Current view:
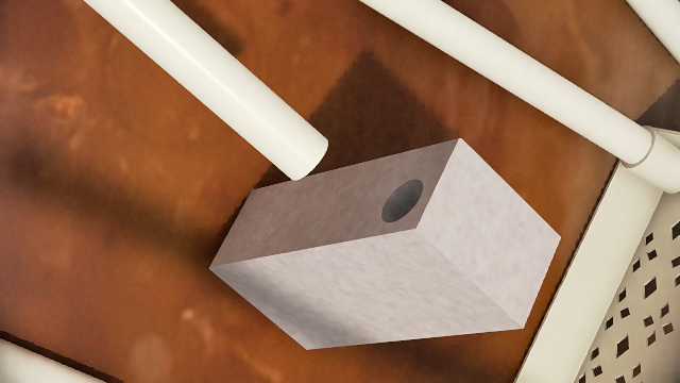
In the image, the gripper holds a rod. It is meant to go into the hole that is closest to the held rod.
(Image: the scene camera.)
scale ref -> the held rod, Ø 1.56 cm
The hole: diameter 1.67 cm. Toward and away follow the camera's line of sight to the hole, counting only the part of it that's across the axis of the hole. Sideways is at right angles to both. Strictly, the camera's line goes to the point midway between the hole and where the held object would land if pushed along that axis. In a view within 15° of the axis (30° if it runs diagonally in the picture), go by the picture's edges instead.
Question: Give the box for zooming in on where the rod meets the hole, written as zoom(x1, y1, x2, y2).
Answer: zoom(160, 40, 500, 380)
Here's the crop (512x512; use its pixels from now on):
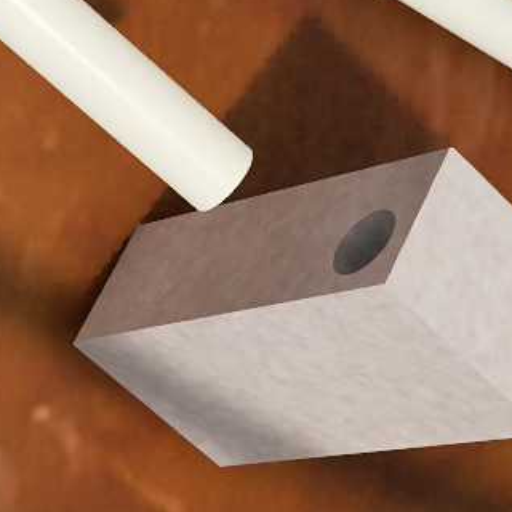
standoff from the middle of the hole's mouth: 3.47 cm
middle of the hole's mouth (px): (363, 242)
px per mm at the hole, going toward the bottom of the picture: 4.9

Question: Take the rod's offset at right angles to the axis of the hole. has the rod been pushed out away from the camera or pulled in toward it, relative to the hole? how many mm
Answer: pulled in toward the camera, 6.0 mm
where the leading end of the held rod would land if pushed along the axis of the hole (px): (341, 286)
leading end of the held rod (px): (225, 180)
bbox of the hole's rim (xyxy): [333, 209, 395, 274]
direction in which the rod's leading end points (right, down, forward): [0.71, 0.61, 0.35]

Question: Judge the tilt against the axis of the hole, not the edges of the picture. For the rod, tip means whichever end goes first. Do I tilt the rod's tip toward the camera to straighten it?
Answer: No.

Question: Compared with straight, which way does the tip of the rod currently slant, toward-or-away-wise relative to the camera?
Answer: Toward the camera
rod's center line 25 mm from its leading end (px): (131, 98)
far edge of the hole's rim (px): (349, 229)
